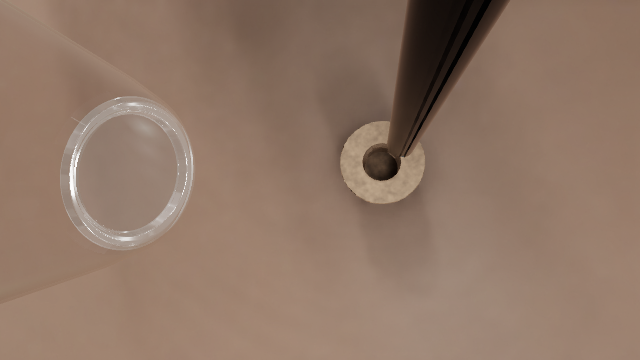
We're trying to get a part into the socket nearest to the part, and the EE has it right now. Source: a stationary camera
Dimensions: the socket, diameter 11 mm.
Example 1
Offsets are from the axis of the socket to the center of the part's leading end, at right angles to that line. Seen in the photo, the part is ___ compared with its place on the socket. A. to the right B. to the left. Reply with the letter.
A
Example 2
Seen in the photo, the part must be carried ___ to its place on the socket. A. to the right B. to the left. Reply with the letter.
B
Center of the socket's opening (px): (381, 161)
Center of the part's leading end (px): (400, 144)
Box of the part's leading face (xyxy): [387, 131, 414, 158]
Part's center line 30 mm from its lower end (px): (419, 95)
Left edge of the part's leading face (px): (386, 145)
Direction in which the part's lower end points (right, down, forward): [0.19, 0.08, 0.98]
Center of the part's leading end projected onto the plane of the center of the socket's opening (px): (395, 159)
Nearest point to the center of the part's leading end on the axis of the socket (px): (382, 148)
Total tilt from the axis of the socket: 0.8 degrees
